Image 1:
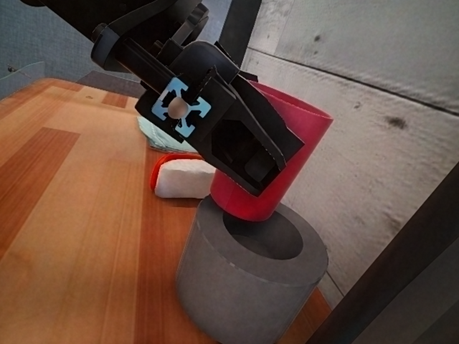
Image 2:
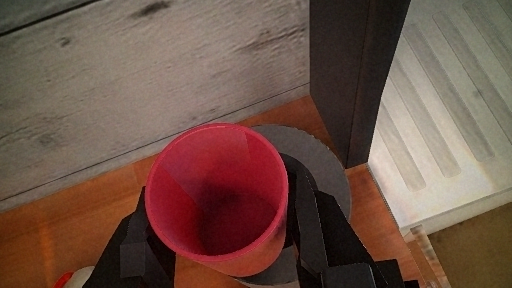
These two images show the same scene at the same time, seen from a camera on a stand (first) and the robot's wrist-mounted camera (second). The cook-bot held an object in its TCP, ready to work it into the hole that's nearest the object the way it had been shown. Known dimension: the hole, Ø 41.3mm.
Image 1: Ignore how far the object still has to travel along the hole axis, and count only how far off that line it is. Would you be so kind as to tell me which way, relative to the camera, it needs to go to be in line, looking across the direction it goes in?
Toward the camera
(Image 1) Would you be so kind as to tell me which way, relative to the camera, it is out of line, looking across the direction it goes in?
Away from the camera
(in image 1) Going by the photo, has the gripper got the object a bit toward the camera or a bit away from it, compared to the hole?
A bit away from the camera, 6.7 mm.
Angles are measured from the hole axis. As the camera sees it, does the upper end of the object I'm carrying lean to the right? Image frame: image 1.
Yes
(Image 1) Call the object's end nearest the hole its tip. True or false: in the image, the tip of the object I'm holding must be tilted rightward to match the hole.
True
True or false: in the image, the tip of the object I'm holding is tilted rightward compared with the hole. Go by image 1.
False
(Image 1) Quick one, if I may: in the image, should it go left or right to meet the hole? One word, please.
right
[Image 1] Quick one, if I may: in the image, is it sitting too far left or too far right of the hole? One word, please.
left
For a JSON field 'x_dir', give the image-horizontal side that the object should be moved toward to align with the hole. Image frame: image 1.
right
